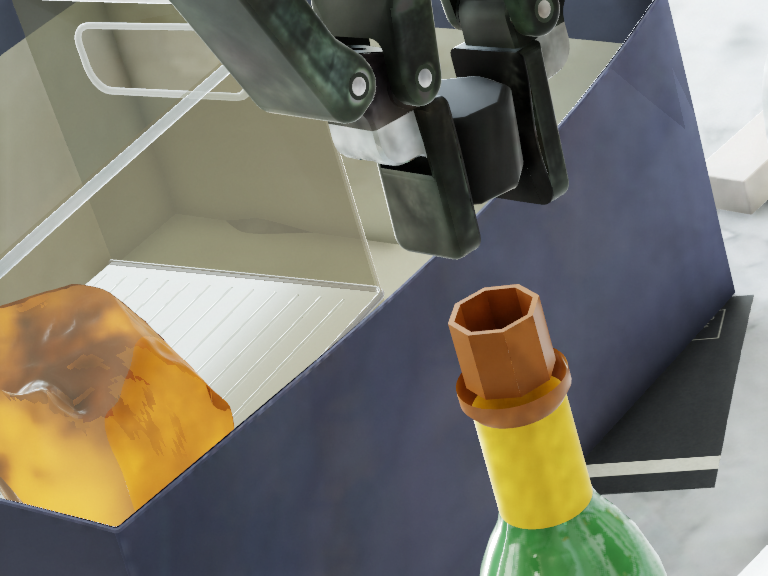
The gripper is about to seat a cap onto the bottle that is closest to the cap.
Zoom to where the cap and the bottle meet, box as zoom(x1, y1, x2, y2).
zoom(290, 90, 690, 490)
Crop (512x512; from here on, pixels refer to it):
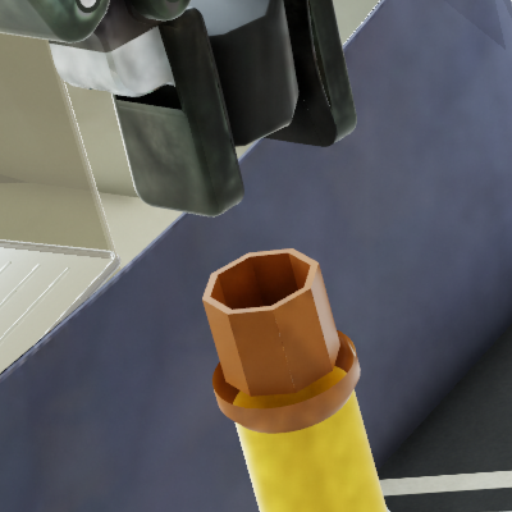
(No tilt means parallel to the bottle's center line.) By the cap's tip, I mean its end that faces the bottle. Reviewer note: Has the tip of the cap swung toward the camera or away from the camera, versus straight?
The tip has swung 3° toward the camera.
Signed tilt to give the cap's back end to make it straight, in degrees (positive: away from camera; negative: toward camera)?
-3°
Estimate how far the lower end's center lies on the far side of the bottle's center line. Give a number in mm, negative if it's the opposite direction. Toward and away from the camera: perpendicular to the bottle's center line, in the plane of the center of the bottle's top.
3.8
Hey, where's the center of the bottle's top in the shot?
[260, 281]
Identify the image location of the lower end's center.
[227, 120]
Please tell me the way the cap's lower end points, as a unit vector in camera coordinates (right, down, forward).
[0.18, 0.88, 0.45]
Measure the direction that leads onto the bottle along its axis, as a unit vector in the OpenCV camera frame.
[0.25, 0.84, 0.49]
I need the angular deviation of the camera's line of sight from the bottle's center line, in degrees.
60 degrees
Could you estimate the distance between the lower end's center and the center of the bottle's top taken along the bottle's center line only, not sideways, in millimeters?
31.4 mm
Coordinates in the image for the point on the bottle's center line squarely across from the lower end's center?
[219, 132]
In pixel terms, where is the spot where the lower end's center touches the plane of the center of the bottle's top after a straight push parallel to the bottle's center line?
[267, 268]
